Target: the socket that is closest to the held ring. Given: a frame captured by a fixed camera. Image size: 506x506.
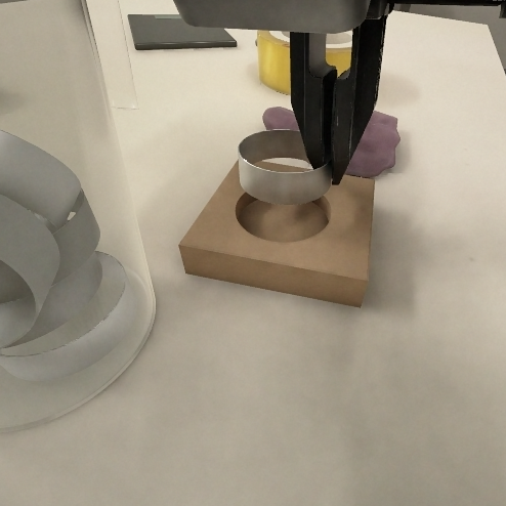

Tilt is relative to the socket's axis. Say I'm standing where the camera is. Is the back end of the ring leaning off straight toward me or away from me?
Away

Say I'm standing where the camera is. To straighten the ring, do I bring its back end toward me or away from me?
Toward

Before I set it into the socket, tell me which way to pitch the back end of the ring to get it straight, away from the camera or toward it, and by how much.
Toward the camera by 3°

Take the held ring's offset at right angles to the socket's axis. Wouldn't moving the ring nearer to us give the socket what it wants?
Yes
